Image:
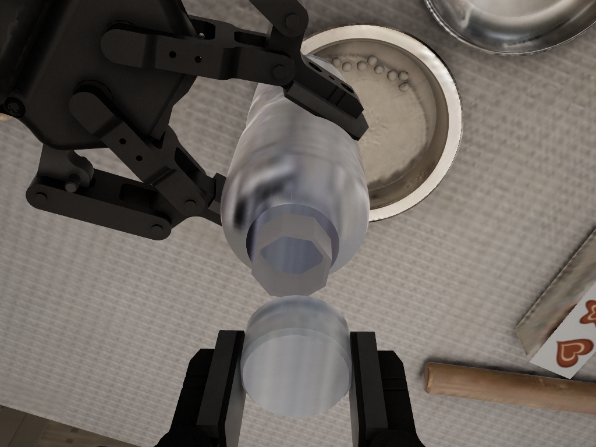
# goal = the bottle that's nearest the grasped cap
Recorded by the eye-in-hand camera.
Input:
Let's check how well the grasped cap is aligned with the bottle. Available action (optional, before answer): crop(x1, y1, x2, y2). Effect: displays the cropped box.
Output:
crop(180, 180, 400, 400)
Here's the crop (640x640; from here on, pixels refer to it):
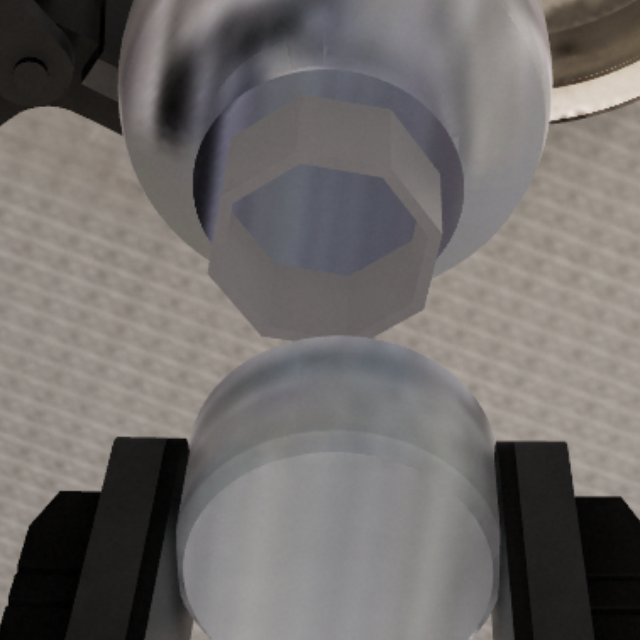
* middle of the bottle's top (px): (323, 253)
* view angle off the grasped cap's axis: 39°
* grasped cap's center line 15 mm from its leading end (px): (338, 564)
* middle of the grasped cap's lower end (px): (342, 463)
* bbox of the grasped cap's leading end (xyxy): [189, 336, 496, 581]
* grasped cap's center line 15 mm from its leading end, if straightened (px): (337, 566)
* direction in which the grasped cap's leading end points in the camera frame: [0.03, -0.47, 0.88]
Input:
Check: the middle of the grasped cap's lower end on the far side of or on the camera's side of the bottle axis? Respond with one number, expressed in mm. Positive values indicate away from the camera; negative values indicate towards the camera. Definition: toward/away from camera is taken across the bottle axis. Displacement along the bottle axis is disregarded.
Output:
11.6
